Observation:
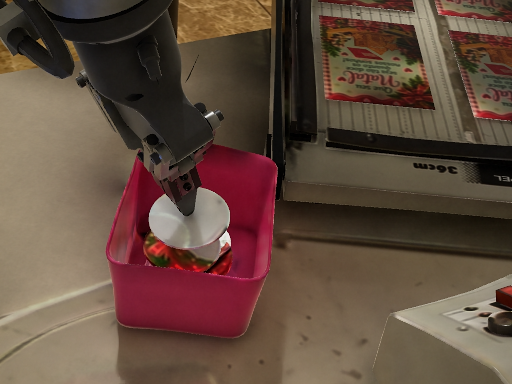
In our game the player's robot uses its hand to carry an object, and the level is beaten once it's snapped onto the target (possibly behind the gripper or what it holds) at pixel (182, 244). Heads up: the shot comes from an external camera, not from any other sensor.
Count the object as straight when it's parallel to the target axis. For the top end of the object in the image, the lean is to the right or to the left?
left
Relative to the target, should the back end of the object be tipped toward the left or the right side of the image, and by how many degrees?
Toward the right side, 5 degrees
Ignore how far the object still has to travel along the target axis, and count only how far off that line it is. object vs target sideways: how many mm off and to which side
3.8 mm, right
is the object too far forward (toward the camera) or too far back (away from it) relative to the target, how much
too far forward, 5.7 mm
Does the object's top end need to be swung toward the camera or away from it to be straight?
The top end needs to be swung away from the camera.
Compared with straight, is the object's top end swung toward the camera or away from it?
The top end is swung toward the camera.
